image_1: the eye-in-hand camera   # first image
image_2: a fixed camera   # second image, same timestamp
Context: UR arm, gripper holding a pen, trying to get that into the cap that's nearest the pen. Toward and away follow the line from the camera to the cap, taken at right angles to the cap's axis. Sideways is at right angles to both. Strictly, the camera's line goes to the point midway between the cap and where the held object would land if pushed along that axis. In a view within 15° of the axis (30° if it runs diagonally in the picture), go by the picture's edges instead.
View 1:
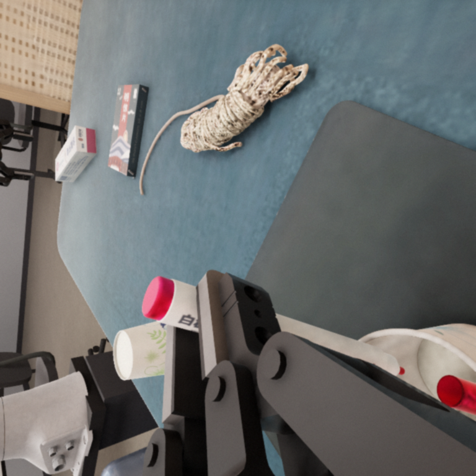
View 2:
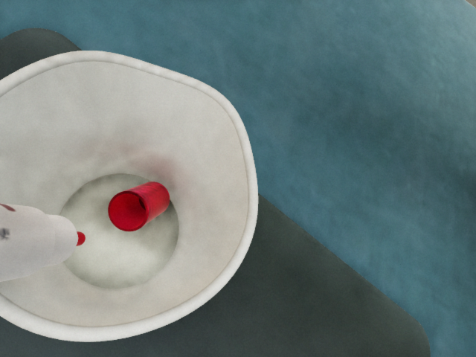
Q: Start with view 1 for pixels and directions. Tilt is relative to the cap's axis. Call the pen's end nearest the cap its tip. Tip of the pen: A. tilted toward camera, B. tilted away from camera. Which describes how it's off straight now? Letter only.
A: B
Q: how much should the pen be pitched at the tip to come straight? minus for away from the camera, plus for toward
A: +15.4°
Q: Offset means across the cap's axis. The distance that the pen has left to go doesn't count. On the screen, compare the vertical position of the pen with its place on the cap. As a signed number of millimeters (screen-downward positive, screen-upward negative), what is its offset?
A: -1.9 mm
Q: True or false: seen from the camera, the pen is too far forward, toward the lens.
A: False
